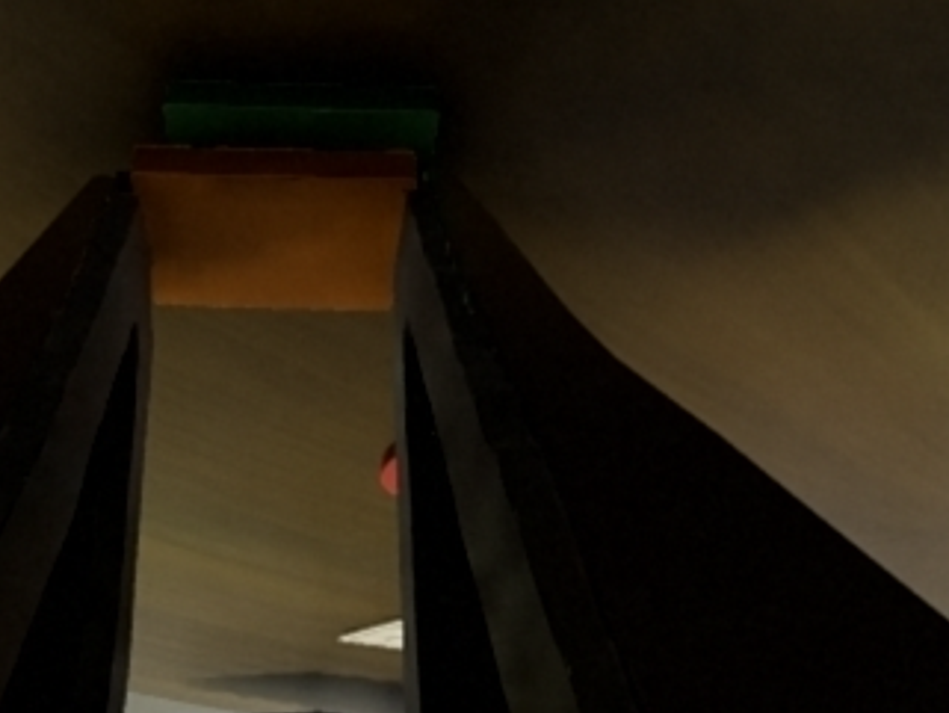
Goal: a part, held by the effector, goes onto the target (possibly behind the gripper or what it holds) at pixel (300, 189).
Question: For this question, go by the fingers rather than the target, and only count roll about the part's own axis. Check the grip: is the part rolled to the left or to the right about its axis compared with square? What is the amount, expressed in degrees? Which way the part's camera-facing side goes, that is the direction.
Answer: 0 deg
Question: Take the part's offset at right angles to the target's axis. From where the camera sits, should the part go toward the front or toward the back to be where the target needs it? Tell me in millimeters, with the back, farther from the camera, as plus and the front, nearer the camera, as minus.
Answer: -1.0 mm
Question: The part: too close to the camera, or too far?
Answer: Too far
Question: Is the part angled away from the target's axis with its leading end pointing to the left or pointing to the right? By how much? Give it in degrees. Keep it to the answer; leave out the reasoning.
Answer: left, 2 deg
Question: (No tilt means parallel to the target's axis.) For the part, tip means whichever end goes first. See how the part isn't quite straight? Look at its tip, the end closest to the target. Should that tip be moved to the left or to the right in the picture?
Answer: Right
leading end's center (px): [273, 221]
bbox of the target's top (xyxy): [161, 105, 441, 257]
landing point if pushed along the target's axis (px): [275, 193]
